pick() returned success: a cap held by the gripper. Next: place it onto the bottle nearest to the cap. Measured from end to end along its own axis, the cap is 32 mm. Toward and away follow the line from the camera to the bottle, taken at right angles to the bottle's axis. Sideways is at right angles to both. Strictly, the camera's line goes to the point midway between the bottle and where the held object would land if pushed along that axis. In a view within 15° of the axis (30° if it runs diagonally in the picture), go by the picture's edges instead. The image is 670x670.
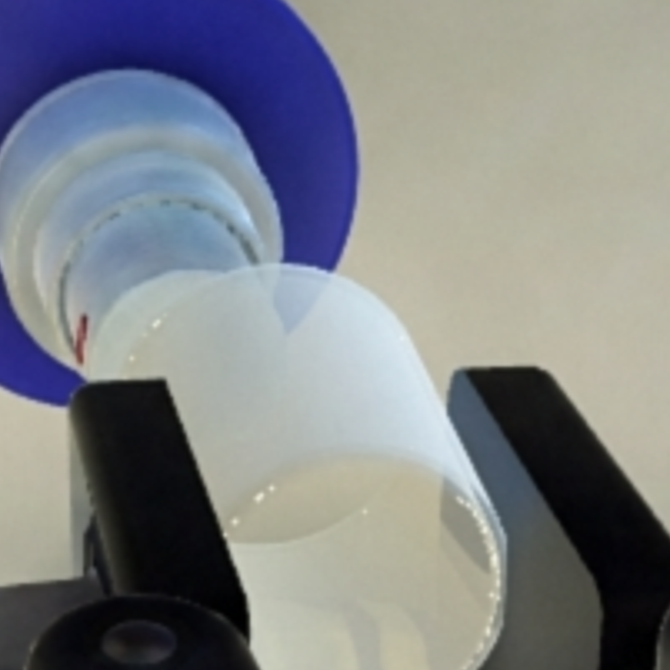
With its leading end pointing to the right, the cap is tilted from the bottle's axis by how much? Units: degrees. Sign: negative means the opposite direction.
0
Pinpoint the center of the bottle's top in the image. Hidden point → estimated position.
x=188, y=366
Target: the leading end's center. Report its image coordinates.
x=266, y=411
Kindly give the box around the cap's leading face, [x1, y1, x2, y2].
[110, 263, 422, 552]
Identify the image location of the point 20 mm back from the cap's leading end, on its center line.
x=317, y=523
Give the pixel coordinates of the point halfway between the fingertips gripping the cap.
x=300, y=489
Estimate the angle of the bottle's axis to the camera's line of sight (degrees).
23°
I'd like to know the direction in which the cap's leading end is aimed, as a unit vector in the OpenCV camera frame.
[-0.02, -0.39, 0.92]
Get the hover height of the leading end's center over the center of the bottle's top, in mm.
16.1 mm
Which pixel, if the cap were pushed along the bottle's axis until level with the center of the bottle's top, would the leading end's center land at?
x=234, y=339
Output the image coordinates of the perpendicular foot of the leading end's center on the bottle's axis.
x=216, y=440
